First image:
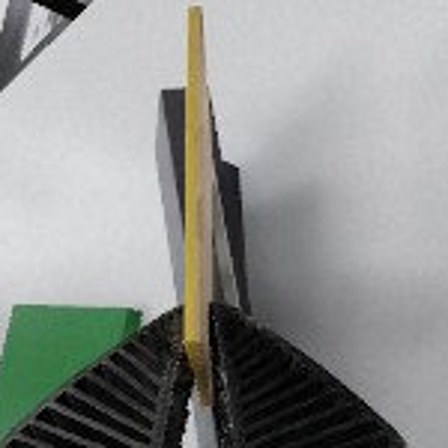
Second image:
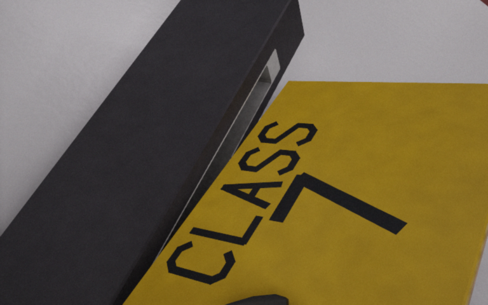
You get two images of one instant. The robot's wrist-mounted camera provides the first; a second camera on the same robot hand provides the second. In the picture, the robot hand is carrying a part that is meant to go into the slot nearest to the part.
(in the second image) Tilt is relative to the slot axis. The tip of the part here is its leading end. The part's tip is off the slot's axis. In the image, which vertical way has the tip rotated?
Down
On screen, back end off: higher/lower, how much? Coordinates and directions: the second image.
Higher, 3.8°
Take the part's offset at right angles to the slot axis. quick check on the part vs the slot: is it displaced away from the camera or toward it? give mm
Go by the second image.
toward the camera, 3.9 mm
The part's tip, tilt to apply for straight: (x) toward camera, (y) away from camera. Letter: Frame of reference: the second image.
x
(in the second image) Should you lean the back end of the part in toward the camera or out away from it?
away
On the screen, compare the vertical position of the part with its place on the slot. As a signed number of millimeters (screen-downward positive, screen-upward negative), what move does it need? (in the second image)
+1.9 mm
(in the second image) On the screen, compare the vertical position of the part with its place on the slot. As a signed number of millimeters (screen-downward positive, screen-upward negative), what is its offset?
-1.9 mm
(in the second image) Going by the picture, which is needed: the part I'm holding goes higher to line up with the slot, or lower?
lower
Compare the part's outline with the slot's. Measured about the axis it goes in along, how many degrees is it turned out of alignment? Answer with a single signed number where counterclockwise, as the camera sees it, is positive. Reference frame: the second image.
-8.6 degrees
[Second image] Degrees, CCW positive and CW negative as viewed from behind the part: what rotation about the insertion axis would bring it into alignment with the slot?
8.6°
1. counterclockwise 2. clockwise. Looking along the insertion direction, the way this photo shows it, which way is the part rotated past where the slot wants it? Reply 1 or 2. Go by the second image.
2
